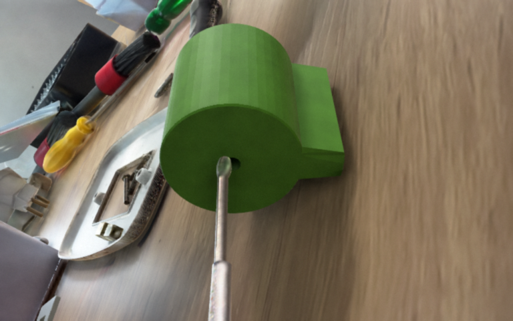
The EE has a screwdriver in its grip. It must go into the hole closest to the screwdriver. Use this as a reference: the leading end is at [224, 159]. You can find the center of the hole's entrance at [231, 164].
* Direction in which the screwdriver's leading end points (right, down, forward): [0.00, -0.75, 0.66]
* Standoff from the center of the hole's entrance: 1 mm
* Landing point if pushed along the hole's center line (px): [224, 157]
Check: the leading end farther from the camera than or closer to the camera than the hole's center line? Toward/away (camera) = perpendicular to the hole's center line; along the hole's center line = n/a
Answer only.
Closer
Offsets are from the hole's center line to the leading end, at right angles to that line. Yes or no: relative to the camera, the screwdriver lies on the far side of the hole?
No
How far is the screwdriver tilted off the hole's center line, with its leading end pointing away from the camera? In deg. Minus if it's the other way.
-8
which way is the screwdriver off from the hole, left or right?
left
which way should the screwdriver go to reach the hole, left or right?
right
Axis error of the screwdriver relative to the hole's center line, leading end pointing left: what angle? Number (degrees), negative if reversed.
0
